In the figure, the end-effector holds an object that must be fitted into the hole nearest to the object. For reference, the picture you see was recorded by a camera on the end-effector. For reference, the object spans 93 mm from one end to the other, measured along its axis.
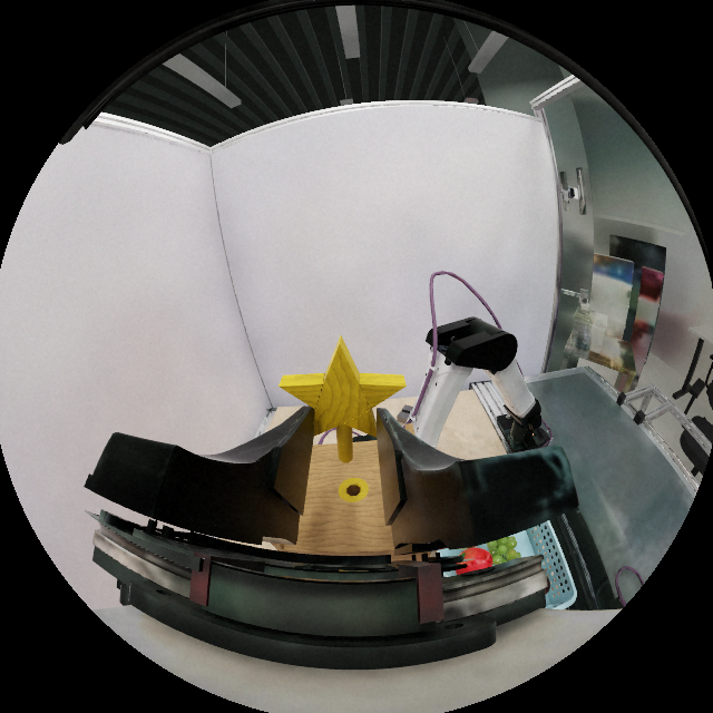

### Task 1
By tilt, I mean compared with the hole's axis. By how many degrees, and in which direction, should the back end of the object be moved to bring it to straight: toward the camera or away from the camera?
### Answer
5°, away from the camera
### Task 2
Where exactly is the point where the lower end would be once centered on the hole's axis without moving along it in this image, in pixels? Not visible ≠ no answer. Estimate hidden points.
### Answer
[345, 463]
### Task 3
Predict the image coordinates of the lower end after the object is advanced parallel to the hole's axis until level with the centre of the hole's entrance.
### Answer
[353, 485]
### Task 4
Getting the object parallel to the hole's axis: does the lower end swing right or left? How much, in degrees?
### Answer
right, 7°
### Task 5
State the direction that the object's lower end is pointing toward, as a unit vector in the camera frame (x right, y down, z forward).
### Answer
[0.01, 0.87, 0.49]
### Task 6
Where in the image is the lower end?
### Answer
[345, 458]
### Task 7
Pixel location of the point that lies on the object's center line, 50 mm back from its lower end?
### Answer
[343, 406]
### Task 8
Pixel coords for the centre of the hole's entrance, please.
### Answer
[353, 489]
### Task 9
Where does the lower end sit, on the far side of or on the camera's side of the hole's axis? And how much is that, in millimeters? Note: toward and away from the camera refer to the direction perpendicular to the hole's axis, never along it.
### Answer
far side, 4 mm
